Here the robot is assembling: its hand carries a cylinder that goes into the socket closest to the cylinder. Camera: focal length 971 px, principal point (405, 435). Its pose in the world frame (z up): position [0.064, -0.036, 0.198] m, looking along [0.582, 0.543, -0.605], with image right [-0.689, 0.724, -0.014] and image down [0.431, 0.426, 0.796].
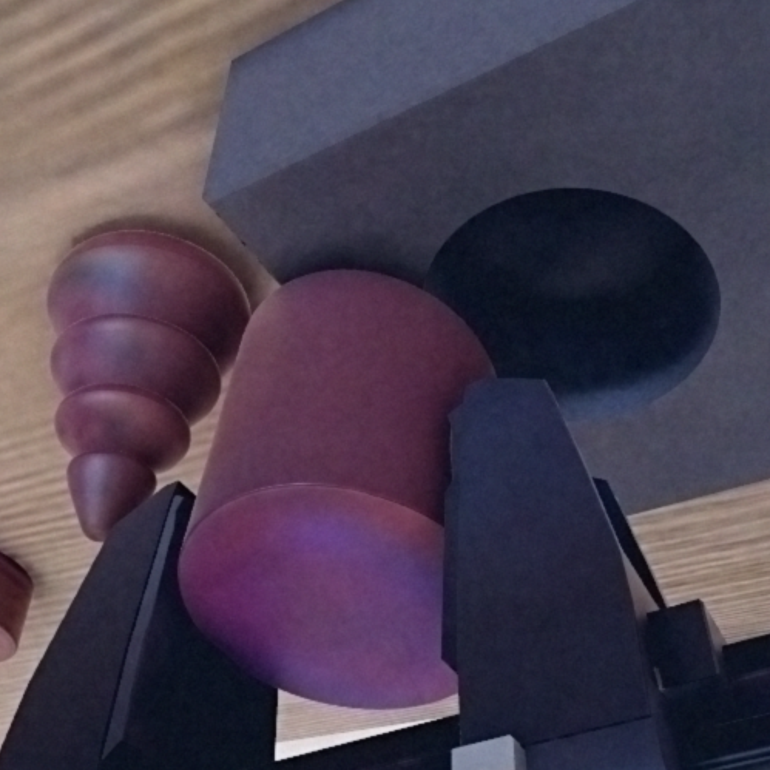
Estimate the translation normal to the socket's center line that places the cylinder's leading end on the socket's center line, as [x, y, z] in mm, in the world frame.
[-25.7, 13.6, 0.0]

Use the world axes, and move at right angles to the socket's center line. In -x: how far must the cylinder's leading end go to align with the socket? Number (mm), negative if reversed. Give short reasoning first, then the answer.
Move right ≈ 28.2 mm, along [-0.74, 0.67, 0.00]
Move away from the camera ≈ -7.2 mm, along [0.67, 0.74, 0.00]
x: 28.2 × -0.74 + -7.2 × 0.67 = -25.7 mm
So: 25.7

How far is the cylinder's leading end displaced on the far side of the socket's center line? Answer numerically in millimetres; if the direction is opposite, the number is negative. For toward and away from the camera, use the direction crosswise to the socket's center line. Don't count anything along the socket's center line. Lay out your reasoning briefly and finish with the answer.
Leading end at (371, 388), socket at (570, 320)
Gap along the axis ≈ 5.0 mm
Pushed straight in, it lands at (372, 362)
Its miss has a component of 34.4 px away from the camera
Scale that way ≈ 4.79 px/mm
Offset = 34.4 / 4.79 = 7.2 mm
So: 7.2

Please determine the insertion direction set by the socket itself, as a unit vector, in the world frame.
[0.00, 0.00, -1.00]

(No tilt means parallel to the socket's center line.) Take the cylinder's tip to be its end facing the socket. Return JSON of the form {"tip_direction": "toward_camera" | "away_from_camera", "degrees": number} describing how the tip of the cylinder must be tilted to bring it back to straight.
{"tip_direction": "toward_camera", "degrees": 10}

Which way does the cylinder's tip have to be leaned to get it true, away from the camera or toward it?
Toward

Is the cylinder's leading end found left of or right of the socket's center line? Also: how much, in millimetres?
Left, 28.2 mm

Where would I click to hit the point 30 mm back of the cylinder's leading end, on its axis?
(357, 548)

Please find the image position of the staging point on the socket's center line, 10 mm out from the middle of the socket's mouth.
(576, 374)

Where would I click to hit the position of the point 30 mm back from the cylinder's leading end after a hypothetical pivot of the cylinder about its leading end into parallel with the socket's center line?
(362, 573)

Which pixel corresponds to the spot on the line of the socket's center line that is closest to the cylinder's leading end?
(573, 346)
